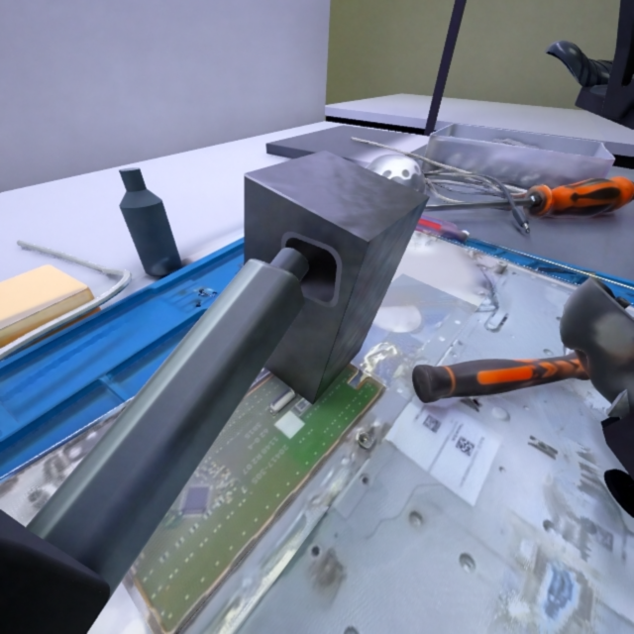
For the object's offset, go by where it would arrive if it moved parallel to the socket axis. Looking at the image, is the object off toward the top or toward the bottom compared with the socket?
It's off toward the top of the image.
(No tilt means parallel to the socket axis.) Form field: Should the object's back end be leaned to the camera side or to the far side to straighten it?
The back end should be leaned 9° to the camera side.
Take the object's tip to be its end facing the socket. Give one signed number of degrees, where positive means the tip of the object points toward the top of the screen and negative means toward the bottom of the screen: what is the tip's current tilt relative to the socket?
18
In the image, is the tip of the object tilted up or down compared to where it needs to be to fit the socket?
up
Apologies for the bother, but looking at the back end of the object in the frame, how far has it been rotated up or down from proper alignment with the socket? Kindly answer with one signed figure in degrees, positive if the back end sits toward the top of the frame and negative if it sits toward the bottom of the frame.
-18°
